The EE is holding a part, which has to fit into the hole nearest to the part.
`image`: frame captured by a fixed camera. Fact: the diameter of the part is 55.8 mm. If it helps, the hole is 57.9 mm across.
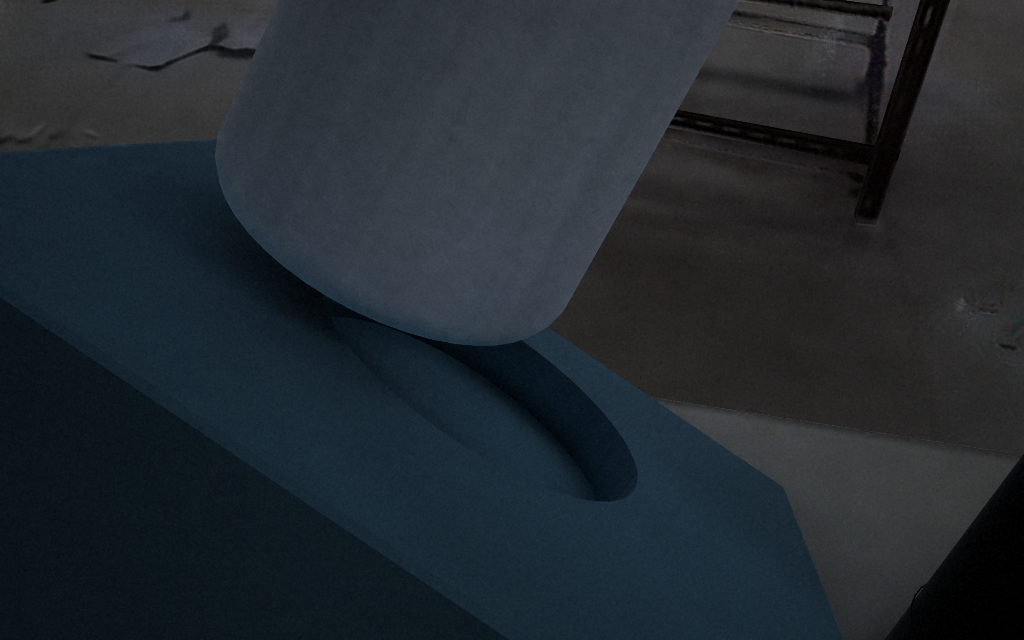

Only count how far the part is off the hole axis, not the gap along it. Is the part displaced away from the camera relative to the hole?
No

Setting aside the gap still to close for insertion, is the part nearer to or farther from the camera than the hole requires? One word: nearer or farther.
nearer

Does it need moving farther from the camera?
Yes.

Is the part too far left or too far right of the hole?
left

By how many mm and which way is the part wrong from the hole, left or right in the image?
24.2 mm left

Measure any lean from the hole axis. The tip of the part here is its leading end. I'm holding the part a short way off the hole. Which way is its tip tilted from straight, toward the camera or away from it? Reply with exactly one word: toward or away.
away

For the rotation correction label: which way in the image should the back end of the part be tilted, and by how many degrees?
Right, 2.9°
